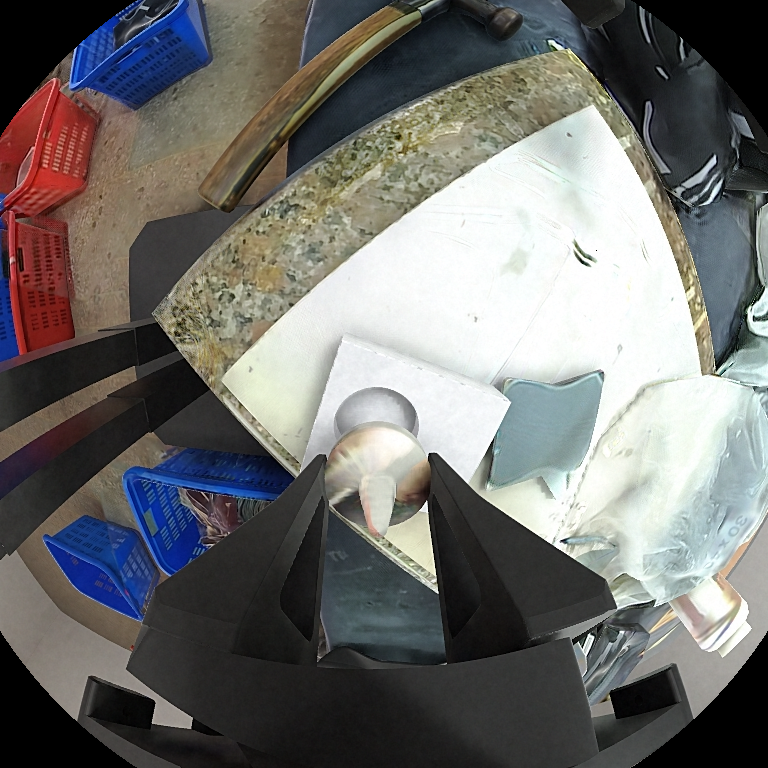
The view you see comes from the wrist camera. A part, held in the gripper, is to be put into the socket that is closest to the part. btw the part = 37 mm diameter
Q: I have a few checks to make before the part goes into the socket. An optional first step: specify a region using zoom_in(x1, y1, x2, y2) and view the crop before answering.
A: zoom_in(230, 350, 530, 650)
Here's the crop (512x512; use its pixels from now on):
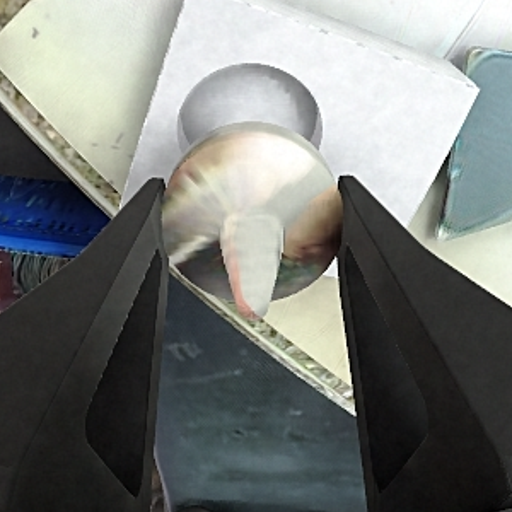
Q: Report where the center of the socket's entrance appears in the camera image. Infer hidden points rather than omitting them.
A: (249, 133)
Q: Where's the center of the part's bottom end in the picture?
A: (251, 201)
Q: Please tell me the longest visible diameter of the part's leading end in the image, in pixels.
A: 168 px
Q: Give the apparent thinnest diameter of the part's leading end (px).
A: 151 px
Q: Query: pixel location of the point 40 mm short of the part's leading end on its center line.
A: (252, 305)
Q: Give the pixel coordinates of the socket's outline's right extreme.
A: (322, 130)
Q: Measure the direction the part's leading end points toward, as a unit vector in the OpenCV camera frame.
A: [-0.02, -0.15, 0.99]
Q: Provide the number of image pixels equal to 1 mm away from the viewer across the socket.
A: 3.4
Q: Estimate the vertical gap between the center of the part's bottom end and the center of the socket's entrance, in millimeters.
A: 27.0 mm
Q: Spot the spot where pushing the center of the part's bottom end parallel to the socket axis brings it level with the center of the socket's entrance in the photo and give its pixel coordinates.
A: (249, 146)
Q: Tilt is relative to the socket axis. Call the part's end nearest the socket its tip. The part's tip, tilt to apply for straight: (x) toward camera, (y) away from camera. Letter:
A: x
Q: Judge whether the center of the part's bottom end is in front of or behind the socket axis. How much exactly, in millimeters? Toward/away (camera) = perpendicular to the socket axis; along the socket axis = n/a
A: Behind, 3.9 mm
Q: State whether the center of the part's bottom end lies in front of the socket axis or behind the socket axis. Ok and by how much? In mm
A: Behind, 3.9 mm
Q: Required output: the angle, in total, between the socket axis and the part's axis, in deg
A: 9°
